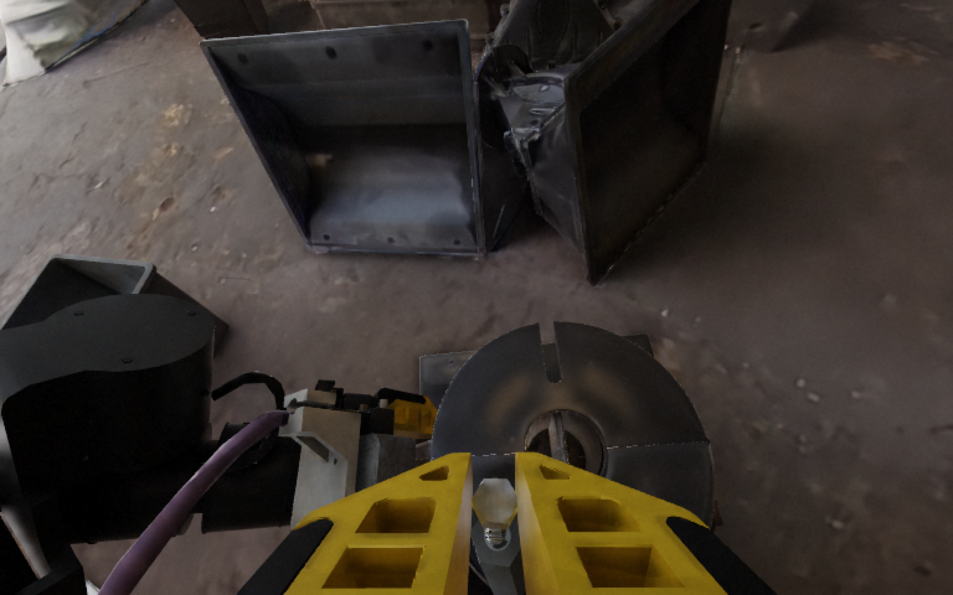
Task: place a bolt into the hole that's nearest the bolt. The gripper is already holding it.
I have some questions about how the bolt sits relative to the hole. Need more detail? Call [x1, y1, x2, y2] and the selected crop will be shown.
[420, 465, 550, 595]
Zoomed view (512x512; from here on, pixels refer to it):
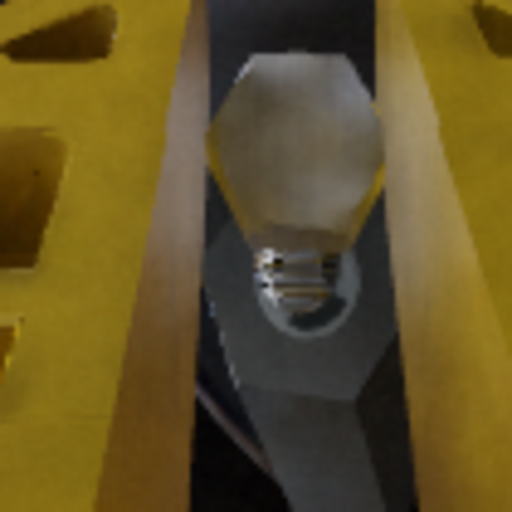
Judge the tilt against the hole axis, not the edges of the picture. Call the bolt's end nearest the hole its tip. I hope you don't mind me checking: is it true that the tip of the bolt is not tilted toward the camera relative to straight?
Yes
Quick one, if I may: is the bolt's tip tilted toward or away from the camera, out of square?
Away
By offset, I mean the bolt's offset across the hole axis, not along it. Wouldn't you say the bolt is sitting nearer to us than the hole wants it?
Yes
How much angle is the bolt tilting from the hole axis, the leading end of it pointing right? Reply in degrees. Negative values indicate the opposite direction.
-6
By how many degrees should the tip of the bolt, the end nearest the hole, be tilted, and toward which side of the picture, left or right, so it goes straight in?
6° to the right
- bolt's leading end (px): (297, 268)
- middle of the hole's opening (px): (307, 278)
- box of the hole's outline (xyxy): [262, 228, 352, 330]
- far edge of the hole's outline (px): (292, 231)
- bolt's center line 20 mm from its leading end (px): (299, 161)
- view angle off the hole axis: 18°
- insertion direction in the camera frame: [0.14, 0.75, 0.65]
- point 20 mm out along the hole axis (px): (274, 173)
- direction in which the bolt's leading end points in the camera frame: [0.03, 0.74, 0.67]
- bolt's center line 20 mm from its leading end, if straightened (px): (261, 153)
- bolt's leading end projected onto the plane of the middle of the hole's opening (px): (310, 307)
